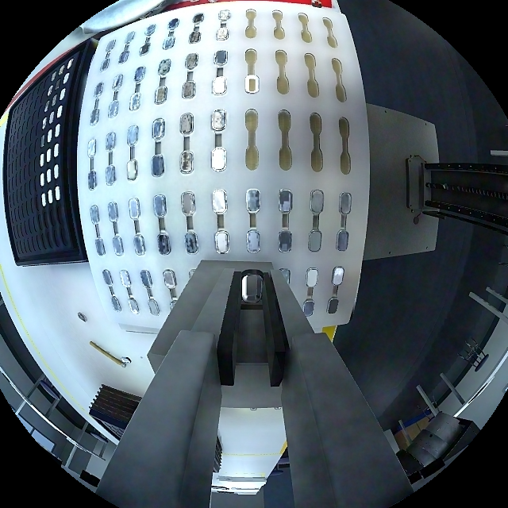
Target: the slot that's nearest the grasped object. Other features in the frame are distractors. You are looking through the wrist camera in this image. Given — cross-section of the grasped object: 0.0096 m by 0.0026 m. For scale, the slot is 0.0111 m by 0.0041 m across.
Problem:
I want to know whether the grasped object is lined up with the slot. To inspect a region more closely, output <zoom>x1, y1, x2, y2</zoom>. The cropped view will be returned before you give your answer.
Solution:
<zoom>200, 240, 300, 340</zoom>
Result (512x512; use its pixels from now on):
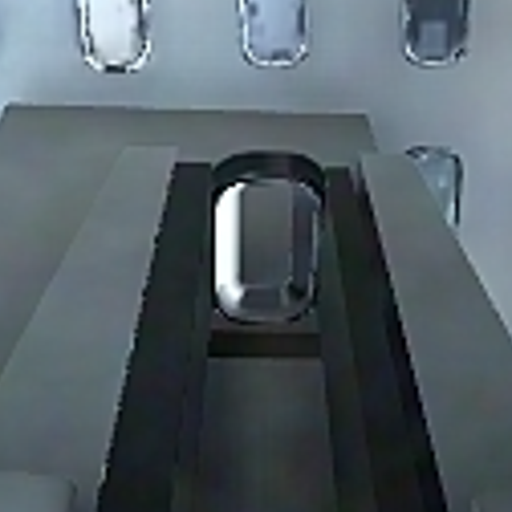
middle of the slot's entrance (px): [260, 344]
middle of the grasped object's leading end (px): [263, 318]
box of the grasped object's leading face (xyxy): [214, 307, 311, 329]
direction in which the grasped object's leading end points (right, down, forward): [-0.03, 0.88, 0.48]
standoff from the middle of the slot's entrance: 1 mm
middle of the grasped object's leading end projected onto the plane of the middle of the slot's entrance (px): [262, 330]
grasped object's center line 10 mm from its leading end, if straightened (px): [267, 210]
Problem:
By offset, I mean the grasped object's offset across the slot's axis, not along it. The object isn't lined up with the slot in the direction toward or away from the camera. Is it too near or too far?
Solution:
Too far
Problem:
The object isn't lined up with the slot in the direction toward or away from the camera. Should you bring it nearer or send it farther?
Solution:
Nearer
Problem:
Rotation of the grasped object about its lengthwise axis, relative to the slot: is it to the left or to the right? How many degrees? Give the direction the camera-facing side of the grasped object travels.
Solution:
right, 2°
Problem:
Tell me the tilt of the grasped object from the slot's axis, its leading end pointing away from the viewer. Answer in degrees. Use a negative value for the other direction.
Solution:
11
